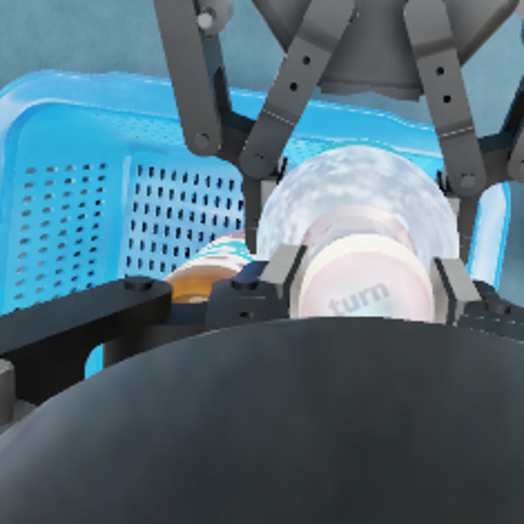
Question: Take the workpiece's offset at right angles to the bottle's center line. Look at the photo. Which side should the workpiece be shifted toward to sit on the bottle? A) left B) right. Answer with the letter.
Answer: A
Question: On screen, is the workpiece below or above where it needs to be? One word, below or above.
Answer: below
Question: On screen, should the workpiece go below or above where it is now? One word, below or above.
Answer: above
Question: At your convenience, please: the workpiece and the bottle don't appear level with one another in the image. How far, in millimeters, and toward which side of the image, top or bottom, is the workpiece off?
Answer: Toward the bottom, 4 mm
